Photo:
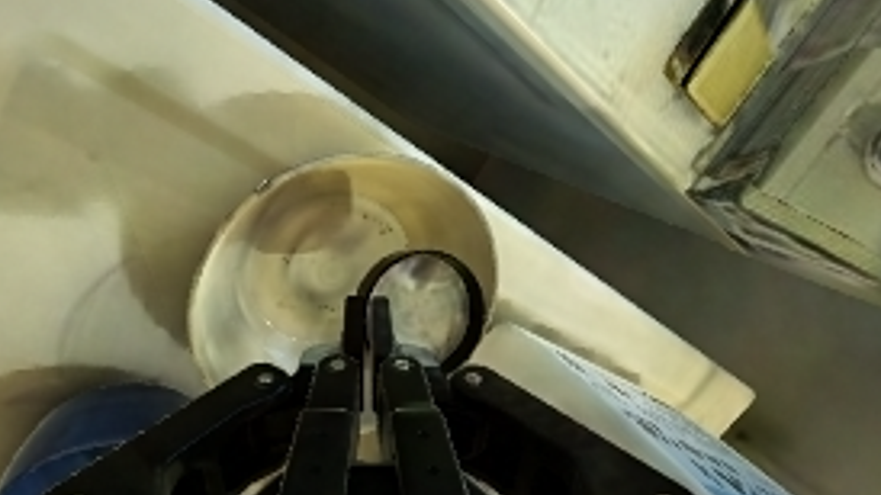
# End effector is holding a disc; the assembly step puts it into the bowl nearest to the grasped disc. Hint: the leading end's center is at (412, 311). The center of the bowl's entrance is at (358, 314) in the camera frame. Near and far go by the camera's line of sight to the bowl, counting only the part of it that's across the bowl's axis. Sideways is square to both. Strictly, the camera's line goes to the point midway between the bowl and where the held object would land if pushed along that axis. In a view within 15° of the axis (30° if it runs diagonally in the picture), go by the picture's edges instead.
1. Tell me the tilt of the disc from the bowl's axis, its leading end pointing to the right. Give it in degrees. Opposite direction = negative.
-10

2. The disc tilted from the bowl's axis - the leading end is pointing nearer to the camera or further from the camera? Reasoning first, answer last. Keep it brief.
Leading end at (412, 311)
10 mm back along its center line: (423, 316)
If it were straight, that would be at (423, 324)
The difference has a component of 5.8 px nearer to the camera
At about 2.09 px/mm, that's 5.8 / 2.09 = 2.8 mm
Its tail end leans asin(2.8 / 10) = 16° that way, so its leading end points further from the camera
Answer: further

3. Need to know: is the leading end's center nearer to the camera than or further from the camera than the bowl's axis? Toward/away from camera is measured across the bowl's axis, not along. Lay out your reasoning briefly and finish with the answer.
Leading end at (412, 311), bowl at (358, 314)
Gap along the axis ≈ 25.2 mm
Pushed straight in, it lands at (390, 284)
Its miss has a component of 7.1 px nearer to the camera
Scale that way ≈ 1.9 px/mm
Offset = 7.1 / 1.9 = 3.7 mm
Answer: nearer
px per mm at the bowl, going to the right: 2.3
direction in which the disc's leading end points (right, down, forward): [-0.32, -0.11, 0.94]
